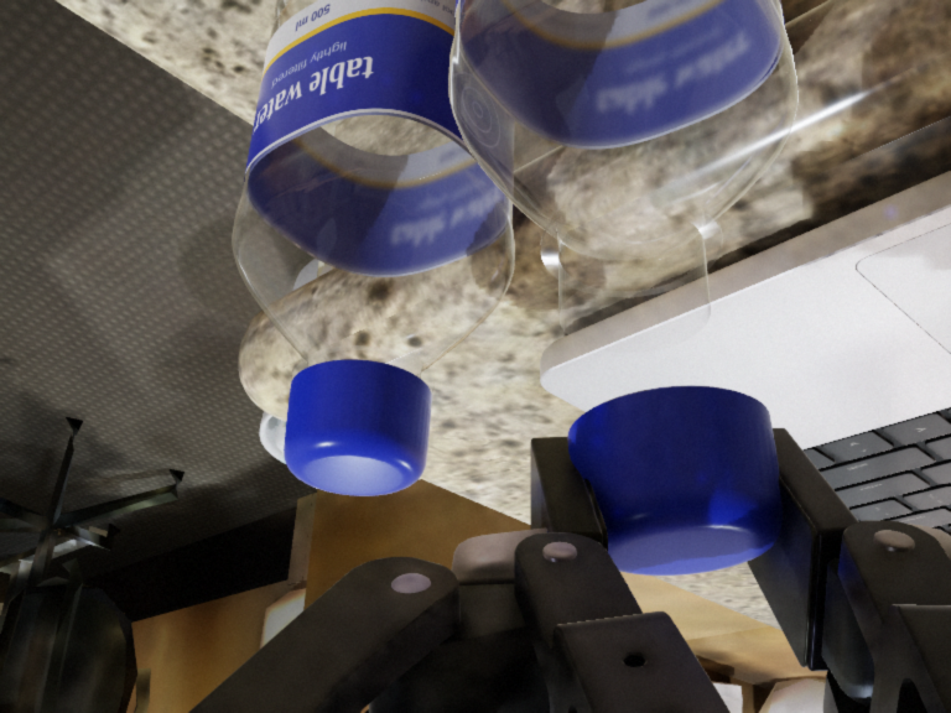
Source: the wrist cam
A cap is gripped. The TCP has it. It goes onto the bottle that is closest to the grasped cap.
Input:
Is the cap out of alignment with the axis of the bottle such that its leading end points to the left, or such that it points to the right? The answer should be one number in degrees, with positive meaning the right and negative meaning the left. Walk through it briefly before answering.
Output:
Leading end at (667, 428)
20 mm back along its center line: (683, 552)
If it were straight, that would be at (675, 552)
The difference has a component of 7.6 px to the right
At about 6.91 px/mm, that's 7.6 / 6.91 = 1.1 mm
Its back end leans asin(1.1 / 20) = 3° that way, so its leading end points to the left
So: -3
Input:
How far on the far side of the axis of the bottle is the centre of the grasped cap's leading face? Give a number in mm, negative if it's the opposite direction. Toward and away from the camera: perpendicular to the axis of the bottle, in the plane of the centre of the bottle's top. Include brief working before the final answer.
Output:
Leading end at (667, 428), bottle at (634, 316)
Gap along the axis ≈ 22.1 mm
Pushed straight on, it lands at (659, 308)
Its miss has a component of 6.8 px nearer to the camera
Scale that way ≈ 3.07 px/mm
Offset = 6.8 / 3.07 = 2.2 mm
So: -2.2
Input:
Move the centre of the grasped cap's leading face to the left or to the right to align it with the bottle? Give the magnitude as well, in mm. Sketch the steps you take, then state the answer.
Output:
Leading end at (667, 428), bottle at (634, 316)
Gap along the axis ≈ 22.1 mm
Pushed straight on, it lands at (659, 308)
Its miss has a component of 25.5 px to the right
Scale that way ≈ 6.03 px/mm
Offset = 25.5 / 6.03 = 4.2 mm
So: 4.2 mm left
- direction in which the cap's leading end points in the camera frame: [-0.03, -0.88, 0.47]
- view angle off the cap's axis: 67°
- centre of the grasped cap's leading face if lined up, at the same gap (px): (640, 435)
